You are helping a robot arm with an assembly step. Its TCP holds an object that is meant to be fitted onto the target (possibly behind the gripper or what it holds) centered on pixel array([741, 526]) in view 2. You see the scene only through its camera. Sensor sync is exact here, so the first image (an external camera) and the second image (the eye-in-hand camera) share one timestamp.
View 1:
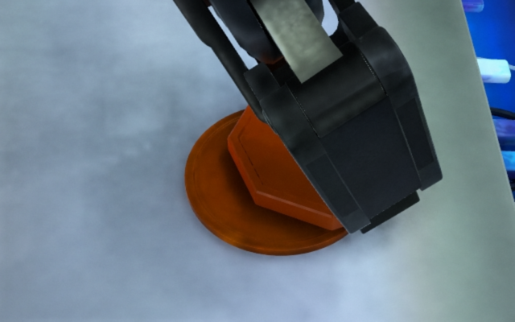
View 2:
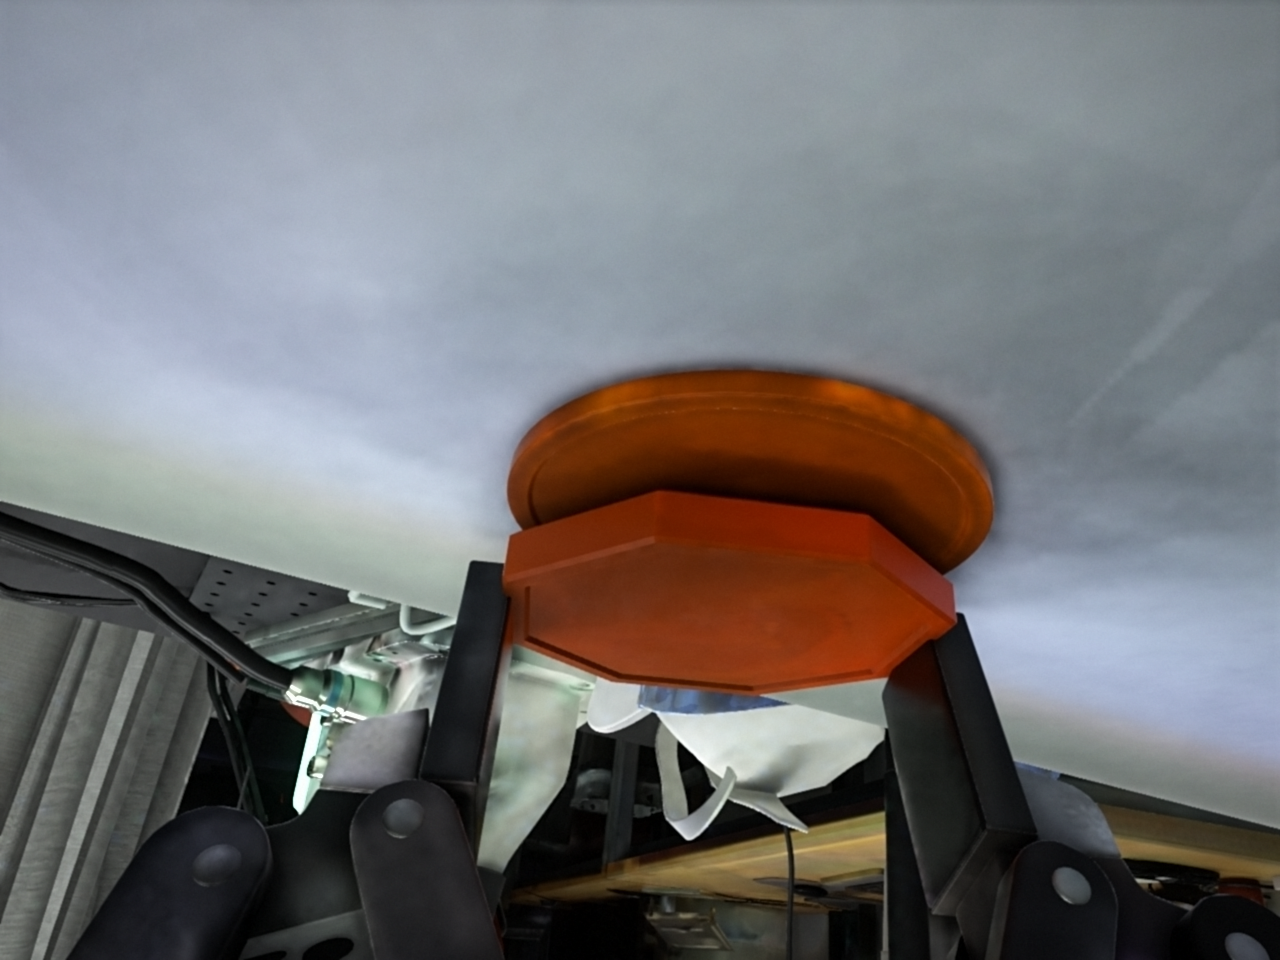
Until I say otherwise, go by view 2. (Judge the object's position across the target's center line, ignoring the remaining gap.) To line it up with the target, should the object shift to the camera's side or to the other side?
the camera's side
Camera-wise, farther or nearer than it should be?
Farther
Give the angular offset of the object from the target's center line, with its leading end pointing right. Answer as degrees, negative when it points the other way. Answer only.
-1
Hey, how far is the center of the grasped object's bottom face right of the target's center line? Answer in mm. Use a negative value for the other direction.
-3.0
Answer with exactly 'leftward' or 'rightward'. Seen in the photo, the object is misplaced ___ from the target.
leftward
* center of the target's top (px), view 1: (280, 170)
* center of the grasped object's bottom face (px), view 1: (325, 151)
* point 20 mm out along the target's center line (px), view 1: (281, 131)
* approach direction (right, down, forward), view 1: [0.01, 0.65, 0.76]
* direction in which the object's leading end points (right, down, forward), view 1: [0.02, 0.66, 0.75]
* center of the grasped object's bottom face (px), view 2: (717, 589)
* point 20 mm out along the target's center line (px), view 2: (734, 664)
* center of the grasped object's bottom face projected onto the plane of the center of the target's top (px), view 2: (718, 572)
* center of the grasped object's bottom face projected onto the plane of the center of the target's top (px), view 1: (325, 157)
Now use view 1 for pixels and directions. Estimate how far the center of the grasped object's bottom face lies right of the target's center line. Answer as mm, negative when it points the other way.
+15.5
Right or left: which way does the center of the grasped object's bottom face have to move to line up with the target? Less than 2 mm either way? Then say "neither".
left
